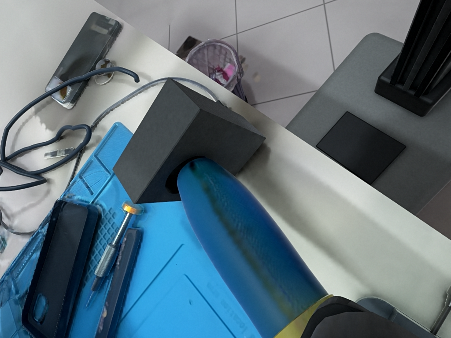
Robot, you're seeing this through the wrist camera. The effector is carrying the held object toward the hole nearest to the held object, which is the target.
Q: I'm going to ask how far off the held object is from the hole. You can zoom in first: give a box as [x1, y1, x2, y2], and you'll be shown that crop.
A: [120, 108, 350, 338]
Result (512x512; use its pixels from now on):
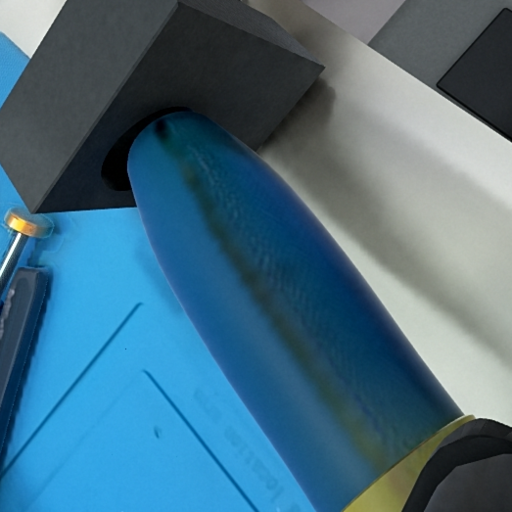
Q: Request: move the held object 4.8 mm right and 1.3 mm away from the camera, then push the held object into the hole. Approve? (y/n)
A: No. That move goes the wrong way. Tilt the held object's back end 4° right and 13° away from the camera, pivoting on its leading end. Move the held object 4.8 mm left and 1.3 mm away from the camera. Then slide it straight in.
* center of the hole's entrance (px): (152, 150)
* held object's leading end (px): (169, 146)
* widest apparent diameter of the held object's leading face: 93 px
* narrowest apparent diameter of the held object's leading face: 62 px
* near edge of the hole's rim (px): (132, 126)
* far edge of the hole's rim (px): (169, 170)
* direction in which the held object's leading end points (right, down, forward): [-0.50, -0.60, 0.62]
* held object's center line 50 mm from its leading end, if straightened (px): (272, 271)
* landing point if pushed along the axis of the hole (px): (163, 139)
